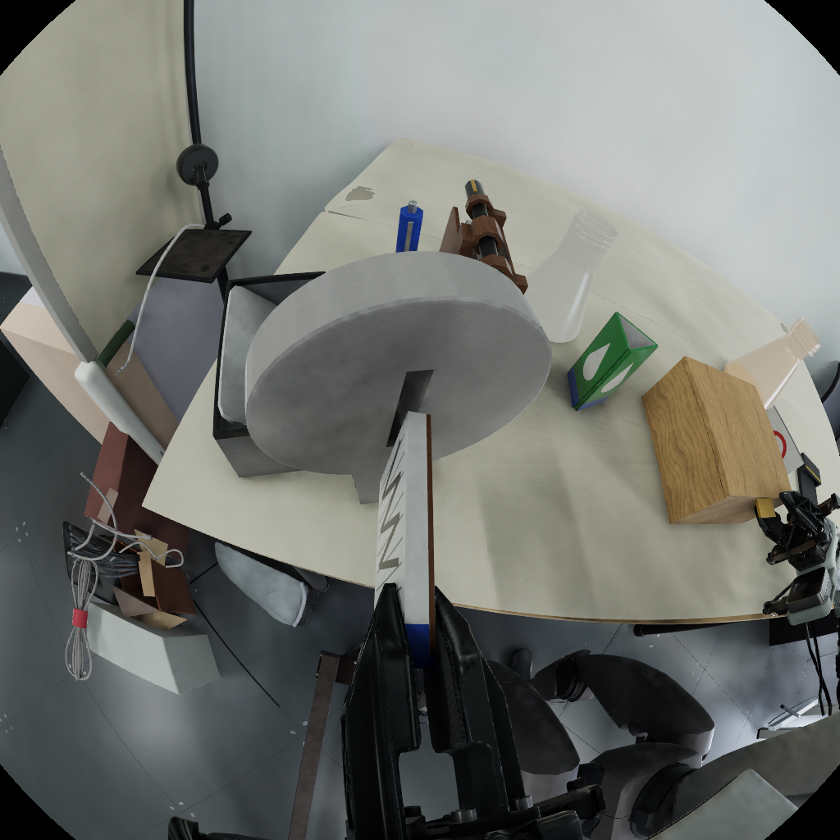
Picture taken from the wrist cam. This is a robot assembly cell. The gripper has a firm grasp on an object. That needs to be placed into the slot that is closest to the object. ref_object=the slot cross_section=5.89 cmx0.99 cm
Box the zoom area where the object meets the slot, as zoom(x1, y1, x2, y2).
zoom(200, 280, 600, 680)
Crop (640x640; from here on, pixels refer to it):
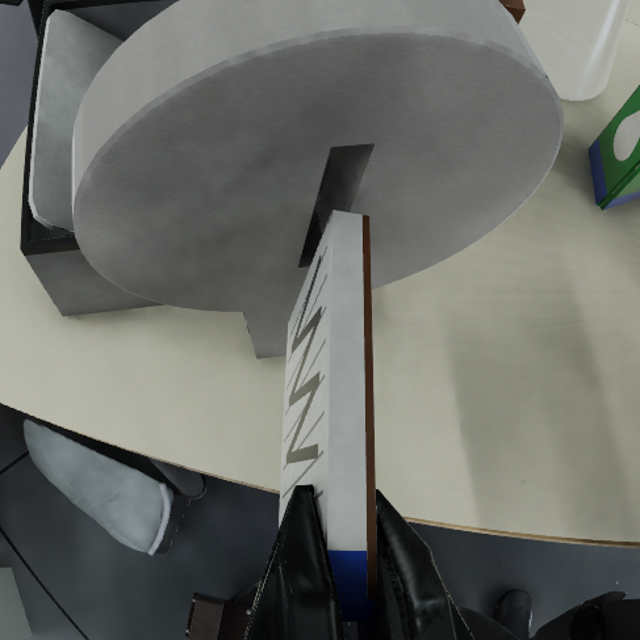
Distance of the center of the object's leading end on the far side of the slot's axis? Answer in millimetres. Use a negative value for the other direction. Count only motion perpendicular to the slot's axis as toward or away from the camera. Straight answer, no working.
16.0
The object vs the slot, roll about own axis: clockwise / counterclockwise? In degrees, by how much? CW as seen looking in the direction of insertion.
clockwise, 5°
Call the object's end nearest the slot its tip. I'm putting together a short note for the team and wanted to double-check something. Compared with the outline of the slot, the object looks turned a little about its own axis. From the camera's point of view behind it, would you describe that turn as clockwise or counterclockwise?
Clockwise
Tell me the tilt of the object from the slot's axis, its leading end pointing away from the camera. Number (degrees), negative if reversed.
11
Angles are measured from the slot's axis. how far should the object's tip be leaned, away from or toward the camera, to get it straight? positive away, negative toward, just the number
-11°
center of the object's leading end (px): (323, 276)
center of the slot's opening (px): (330, 215)
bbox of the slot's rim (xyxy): [297, 143, 375, 268]
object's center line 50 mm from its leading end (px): (319, 457)
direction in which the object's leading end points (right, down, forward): [0.00, -0.79, 0.61]
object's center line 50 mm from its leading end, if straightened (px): (370, 457)
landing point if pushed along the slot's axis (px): (315, 246)
